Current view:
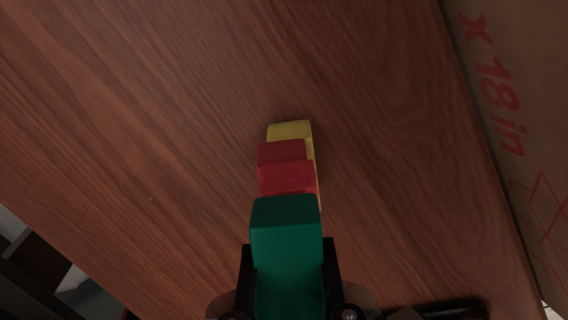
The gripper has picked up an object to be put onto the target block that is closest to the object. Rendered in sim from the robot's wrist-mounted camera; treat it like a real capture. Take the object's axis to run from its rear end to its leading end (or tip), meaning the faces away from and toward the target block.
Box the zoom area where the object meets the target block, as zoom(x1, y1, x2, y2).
zoom(190, 110, 400, 320)
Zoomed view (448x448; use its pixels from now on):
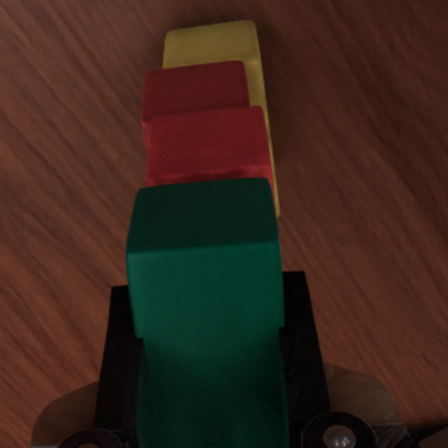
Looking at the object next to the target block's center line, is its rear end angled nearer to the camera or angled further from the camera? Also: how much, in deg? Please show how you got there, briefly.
If it were straight, the object would be seen about 44° from end-on
It's seen about 33° from end-on
Its rear end leans 44 - 33 = 11° nearer to the camera, so its leading end points further from the camera
Answer: Nearer, 11°
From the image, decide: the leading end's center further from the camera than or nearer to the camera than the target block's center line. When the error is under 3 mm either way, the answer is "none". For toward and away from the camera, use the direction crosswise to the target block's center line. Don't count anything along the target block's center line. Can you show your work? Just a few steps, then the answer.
Leading end at (214,297), target block at (220,273)
Gap along the axis ≈ 10.2 mm
Pushed straight on, it lands at (213,267)
Its miss has a component of 6.5 px nearer to the camera
Scale that way ≈ 3.16 px/mm
Offset = 6.5 / 3.16 = 2.1 mm
Answer: none
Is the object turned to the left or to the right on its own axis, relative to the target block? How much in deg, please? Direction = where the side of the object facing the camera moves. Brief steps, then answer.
Across its leading end, its midline runs from (151,302) to (276,293)
Matched to the target block, that would run from (151,303) to (276,291)
So it's rolled about 1° to the right
Answer: Right, 1°
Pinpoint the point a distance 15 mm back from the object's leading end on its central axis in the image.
(215,338)
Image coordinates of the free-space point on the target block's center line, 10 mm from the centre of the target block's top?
(222,303)
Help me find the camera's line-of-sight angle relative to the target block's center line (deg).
42°
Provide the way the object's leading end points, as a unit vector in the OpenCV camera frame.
[0.00, -0.34, 0.94]
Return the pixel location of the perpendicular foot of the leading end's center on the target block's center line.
(222,304)
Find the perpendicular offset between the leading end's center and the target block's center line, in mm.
2.7 mm
